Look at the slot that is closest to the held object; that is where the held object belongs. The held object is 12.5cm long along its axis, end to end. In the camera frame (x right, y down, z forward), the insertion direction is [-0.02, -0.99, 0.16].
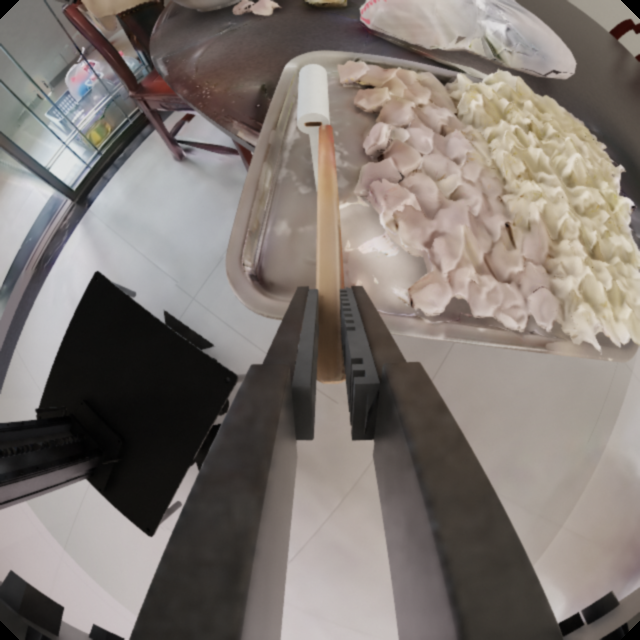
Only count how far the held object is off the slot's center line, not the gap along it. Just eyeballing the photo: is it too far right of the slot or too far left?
It's too far right.
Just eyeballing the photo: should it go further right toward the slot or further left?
It should go further left.
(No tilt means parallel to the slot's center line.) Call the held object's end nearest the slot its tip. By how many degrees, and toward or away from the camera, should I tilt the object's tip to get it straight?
13 degrees, toward the camera.
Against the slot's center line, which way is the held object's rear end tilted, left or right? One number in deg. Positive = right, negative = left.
0
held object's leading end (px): (325,126)
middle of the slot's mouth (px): (313,124)
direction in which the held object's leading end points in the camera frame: [0.00, -0.93, 0.38]
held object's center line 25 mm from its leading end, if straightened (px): (327,162)
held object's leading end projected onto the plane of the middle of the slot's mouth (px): (325,123)
